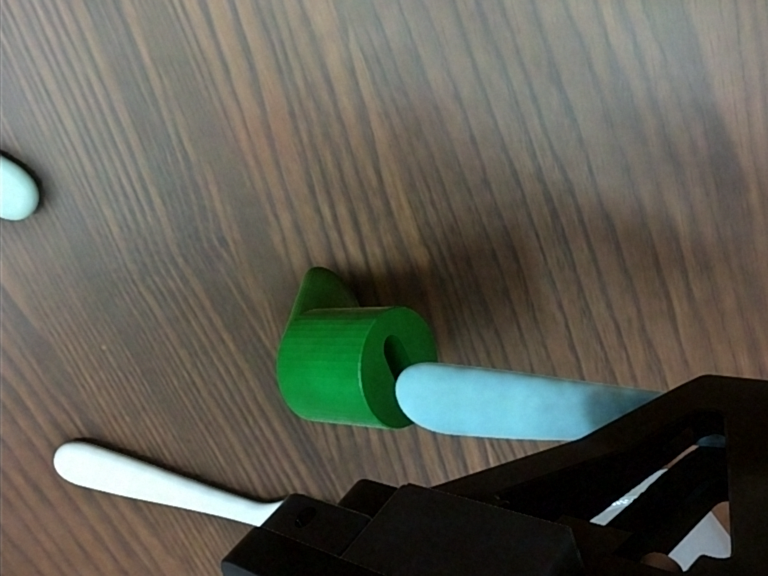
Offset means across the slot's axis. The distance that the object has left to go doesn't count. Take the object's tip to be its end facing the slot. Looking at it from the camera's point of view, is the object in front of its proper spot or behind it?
front

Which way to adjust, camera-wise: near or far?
Far.

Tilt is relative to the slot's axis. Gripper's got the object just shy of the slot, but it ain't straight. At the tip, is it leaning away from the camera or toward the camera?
Toward

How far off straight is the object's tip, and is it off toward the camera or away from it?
7°, toward the camera

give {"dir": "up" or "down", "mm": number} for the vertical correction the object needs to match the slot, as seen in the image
{"dir": "up", "mm": 8.0}
